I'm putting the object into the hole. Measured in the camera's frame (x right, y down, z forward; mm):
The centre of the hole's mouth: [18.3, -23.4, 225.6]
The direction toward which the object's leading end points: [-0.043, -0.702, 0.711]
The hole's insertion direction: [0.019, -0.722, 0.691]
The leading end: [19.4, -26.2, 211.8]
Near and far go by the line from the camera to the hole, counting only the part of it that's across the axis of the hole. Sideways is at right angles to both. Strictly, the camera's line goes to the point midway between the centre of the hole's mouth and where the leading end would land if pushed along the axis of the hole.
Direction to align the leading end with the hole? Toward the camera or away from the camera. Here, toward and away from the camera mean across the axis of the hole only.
away

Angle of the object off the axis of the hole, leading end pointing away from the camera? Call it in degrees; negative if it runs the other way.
+1.2

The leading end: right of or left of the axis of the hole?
right

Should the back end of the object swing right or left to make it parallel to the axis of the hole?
left
